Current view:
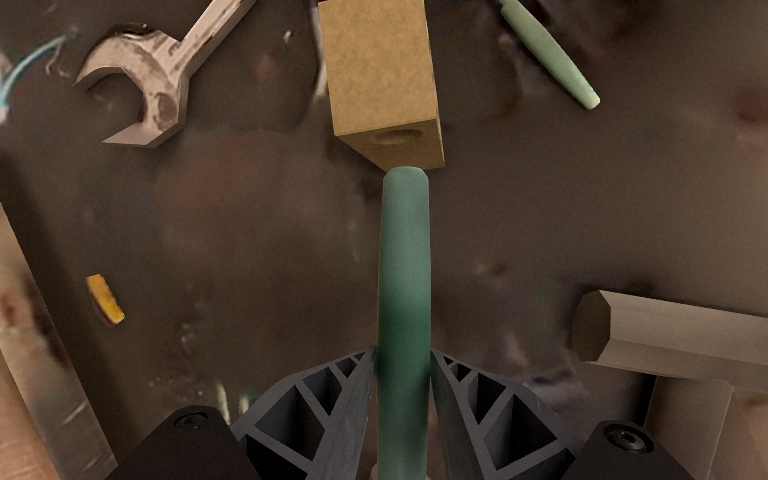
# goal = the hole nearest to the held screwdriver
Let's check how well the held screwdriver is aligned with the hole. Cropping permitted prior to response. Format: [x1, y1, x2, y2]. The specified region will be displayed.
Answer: [280, 80, 550, 350]
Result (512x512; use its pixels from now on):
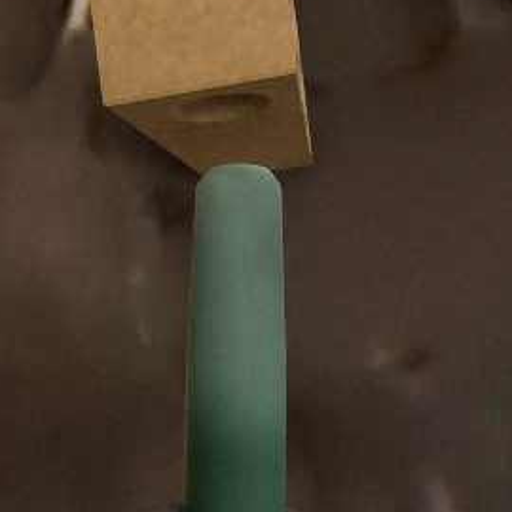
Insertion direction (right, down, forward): [-0.12, -0.99, -0.03]
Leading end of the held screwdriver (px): (238, 166)
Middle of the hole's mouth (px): (219, 108)
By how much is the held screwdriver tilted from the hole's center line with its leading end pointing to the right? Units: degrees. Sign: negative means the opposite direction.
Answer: 8
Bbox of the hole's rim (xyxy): [168, 93, 271, 122]
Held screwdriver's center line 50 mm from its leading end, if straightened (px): (274, 465)
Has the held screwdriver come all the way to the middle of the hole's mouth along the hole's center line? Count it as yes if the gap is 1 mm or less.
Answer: No
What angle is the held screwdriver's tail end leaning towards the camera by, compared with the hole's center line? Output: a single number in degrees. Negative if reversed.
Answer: 8
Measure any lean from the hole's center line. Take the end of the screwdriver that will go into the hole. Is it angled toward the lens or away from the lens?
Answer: Away from the lens
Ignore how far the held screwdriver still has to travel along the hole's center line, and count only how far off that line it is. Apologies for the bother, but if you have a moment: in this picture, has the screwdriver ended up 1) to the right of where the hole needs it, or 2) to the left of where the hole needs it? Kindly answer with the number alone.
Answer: 1
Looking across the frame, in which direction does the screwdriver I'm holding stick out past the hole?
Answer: To the right.
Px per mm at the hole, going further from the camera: 1.5
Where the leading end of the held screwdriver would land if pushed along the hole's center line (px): (232, 109)
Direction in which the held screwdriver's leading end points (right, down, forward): [0.02, -1.00, 0.09]
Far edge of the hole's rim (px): (221, 120)
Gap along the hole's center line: 9.5 mm
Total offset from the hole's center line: 2.6 mm
